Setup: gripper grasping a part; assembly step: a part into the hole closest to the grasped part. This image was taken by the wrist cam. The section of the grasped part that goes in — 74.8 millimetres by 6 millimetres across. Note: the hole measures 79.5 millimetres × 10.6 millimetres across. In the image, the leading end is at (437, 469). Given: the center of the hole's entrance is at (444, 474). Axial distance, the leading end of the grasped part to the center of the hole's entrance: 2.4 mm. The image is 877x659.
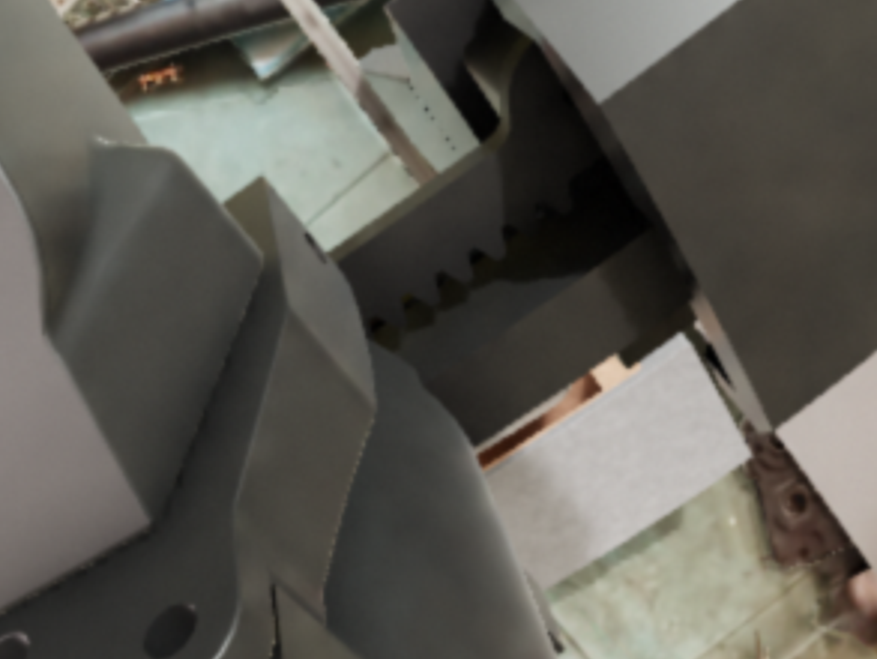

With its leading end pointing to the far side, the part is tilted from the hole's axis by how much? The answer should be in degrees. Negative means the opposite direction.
3
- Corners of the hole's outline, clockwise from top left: (299, 544), (587, 365), (602, 390), (302, 574)
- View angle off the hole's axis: 53°
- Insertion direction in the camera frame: [0.60, 0.75, 0.28]
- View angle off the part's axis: 50°
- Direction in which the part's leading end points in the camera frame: [0.60, 0.73, 0.34]
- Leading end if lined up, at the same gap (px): (439, 468)
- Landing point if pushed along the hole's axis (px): (442, 475)
